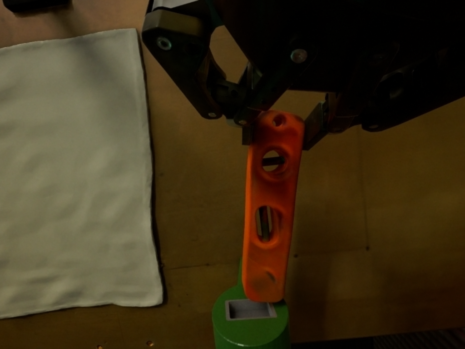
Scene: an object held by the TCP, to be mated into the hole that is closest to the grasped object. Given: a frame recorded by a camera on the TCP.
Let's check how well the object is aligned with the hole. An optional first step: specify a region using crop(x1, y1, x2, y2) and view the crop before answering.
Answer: crop(130, 119, 360, 349)
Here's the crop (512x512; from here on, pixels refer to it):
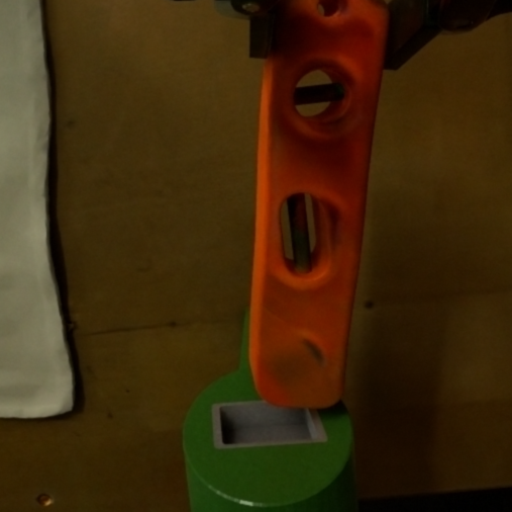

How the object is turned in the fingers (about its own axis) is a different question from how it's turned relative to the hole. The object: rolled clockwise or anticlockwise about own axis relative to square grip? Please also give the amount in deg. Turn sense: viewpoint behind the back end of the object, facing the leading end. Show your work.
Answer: Across its leading end, its midline runs from (263, 392) to (323, 394)
Square in the fingers, that would run from (263, 391) to (323, 395)
So it's rolled about 1° anticlockwise
So: anticlockwise, 1°

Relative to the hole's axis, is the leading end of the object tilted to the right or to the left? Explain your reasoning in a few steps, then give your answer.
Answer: Leading end at (293, 393)
50 mm back along its center line: (301, 286)
If it were straight, that would be at (283, 284)
The difference has a component of 17.5 px to the right
At about 2.41 px/mm, that's 17.5 / 2.41 = 7.3 mm
Its back end leans asin(7.3 / 50) = 8° that way, so its leading end points to the left
So: left

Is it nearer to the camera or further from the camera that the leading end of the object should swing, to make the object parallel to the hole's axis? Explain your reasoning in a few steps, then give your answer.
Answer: If it were straight, the object would be seen about 51° from end-on
It's seen about 49° from end-on
Its back end leans 51 - 49 = 2° nearer to the camera, so its leading end points further from the camera
So: nearer

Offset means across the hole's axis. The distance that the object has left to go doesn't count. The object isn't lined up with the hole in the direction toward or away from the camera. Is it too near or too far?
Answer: Too far

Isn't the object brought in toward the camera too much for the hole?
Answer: No

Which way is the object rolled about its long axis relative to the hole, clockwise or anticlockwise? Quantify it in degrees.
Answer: anticlockwise, 1°
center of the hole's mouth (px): (266, 421)
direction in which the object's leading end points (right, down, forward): [-0.05, 0.99, 0.17]
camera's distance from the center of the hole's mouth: 22.8 cm
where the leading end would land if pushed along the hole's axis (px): (295, 416)
